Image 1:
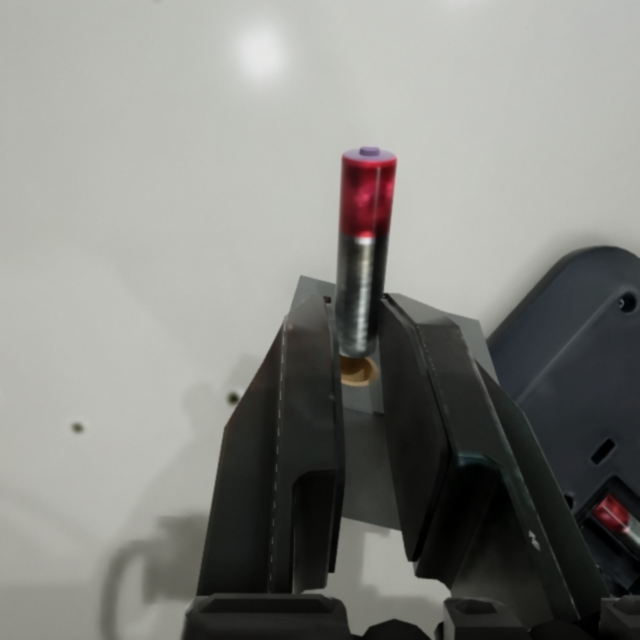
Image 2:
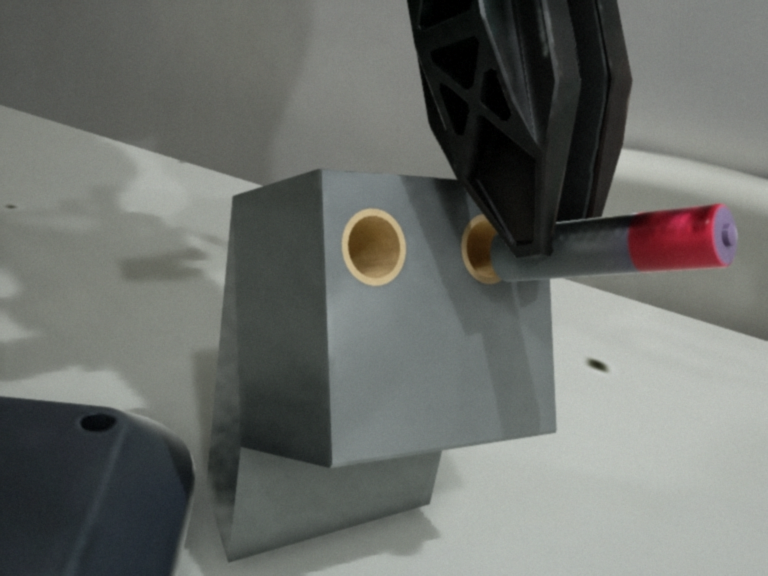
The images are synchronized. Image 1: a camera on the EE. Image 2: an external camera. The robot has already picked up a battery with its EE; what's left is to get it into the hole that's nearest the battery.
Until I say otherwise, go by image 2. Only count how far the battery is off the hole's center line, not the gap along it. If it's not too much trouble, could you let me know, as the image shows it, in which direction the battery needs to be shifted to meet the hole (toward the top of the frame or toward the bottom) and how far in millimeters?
Toward the top of the frame, 1.6 mm
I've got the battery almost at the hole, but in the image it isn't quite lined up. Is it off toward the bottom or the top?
bottom
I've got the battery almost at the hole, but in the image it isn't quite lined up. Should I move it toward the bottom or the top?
top
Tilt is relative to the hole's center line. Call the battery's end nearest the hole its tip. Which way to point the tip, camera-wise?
Away from the camera.
